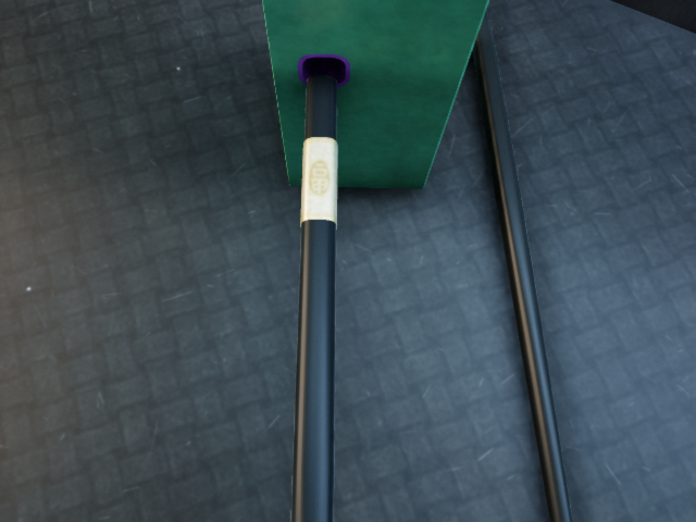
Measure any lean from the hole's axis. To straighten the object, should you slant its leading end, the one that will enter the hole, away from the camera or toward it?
toward

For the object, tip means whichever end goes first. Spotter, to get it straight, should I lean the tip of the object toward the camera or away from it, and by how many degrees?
Toward the camera, 3.2°

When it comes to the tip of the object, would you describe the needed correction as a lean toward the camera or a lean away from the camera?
Toward

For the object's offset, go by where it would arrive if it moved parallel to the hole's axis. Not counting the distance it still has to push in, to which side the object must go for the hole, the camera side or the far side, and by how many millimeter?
To the camera side, 3.3 mm.
